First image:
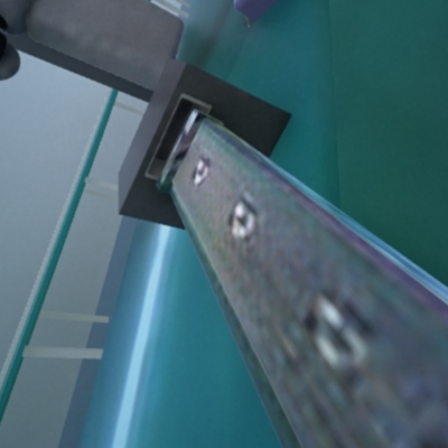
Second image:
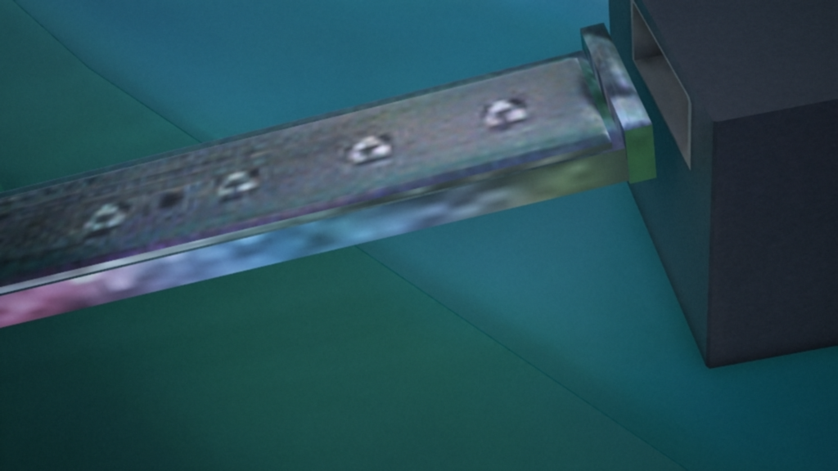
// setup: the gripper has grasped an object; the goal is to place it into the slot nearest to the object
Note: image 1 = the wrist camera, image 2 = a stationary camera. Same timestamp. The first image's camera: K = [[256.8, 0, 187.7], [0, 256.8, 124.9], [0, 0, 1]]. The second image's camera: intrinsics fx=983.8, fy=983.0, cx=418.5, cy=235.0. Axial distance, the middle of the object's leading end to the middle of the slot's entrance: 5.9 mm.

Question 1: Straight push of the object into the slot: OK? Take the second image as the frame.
Not yet. Swing the object's back end 3° toward the top of the picture, pivoting on its leading end. Move the object 2 mm toward the top of the picture and 4 mm to the near side. Then push it straight in.
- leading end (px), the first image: (186, 152)
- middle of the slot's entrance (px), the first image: (177, 141)
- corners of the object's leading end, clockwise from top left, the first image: (193, 108), (218, 119), (181, 191), (154, 184)
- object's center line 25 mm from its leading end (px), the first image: (206, 178)
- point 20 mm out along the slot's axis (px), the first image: (188, 158)
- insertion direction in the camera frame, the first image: [-0.25, -0.28, 0.92]
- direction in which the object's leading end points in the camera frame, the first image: [-0.30, -0.31, 0.90]
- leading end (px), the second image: (628, 94)
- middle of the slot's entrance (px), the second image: (658, 77)
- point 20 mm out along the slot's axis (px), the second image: (563, 95)
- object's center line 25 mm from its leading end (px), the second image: (513, 122)
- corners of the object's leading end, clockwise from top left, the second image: (603, 19), (652, 121), (656, 177), (609, 72)
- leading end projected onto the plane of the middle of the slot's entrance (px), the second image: (656, 89)
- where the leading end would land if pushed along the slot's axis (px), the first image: (183, 147)
